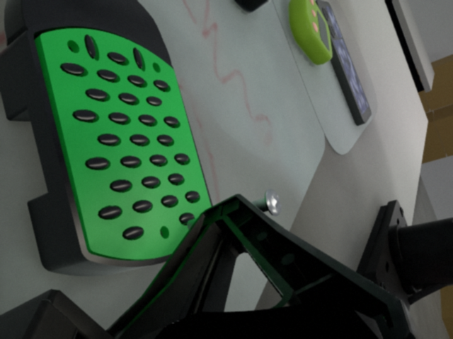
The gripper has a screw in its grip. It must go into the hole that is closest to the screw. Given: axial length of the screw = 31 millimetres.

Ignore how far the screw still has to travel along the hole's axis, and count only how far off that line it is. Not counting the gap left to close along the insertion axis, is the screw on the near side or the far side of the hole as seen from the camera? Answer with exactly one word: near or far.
near
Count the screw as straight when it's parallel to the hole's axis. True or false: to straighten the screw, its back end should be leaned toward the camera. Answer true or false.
true
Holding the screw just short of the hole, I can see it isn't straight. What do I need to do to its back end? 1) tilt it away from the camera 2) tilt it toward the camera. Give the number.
2
